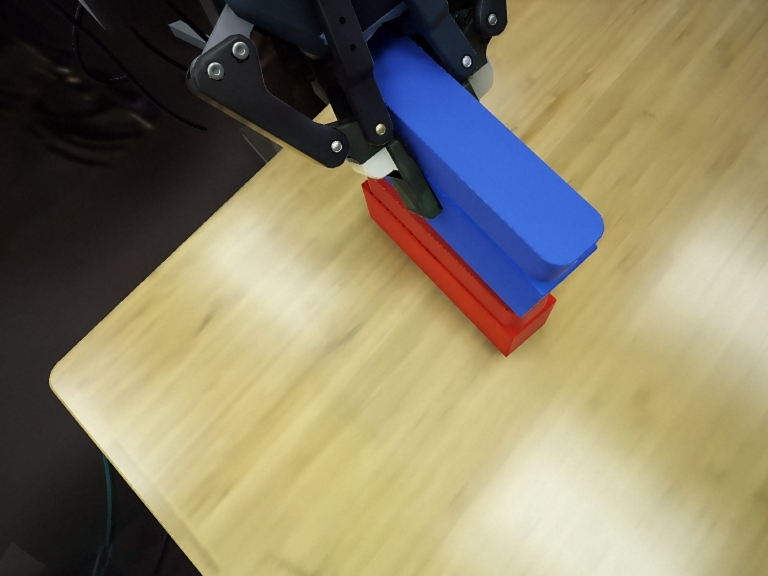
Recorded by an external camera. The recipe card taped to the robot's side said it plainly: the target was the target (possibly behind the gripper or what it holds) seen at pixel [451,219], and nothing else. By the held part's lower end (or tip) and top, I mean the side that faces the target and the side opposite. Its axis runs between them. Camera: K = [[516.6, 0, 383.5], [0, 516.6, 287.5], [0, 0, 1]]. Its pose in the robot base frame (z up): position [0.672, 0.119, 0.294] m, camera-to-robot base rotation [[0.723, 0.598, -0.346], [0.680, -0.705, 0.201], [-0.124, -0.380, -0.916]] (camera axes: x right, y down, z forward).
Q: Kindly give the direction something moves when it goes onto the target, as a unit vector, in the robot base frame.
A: [0.00, 0.00, -1.00]
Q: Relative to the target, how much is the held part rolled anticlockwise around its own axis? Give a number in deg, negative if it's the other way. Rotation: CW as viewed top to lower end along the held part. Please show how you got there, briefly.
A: Across its lower end, its midline runs from (367, 118) to (544, 297)
Matched to the target, that would run from (369, 117) to (542, 299)
So it's rolled about 1° anticlockwise
So: 1
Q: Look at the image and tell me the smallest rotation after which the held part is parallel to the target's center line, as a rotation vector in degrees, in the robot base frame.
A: [0, -9, 0]
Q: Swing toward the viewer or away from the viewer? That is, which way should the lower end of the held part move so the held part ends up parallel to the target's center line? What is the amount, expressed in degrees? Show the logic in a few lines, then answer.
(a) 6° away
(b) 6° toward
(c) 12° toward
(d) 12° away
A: If it were straight, the held part would be seen about 32° from end-on
It's seen about 26° from end-on
Its top leans 32 - 26 = 6° toward the viewer, so its lower end points away from the viewer
So: b
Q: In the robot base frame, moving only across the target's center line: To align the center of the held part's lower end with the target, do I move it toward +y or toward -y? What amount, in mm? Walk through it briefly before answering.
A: Move to the right ≈ 0.2 mm, along [0.76, 0.65, 0.00]
Move away from the viewer ≈ 0.1 mm, along [-0.65, 0.76, 0.00]
y: 0.2 × 0.65 + 0.1 × 0.76 = 0.2 mm
So: +y, 0.2 mm
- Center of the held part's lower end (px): (451, 202)
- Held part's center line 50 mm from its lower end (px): (464, 147)
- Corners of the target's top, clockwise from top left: (357, 163), (397, 134), (561, 284), (517, 322)
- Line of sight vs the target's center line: 30°
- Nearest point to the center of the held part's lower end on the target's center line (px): (451, 202)
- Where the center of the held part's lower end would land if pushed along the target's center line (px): (451, 219)
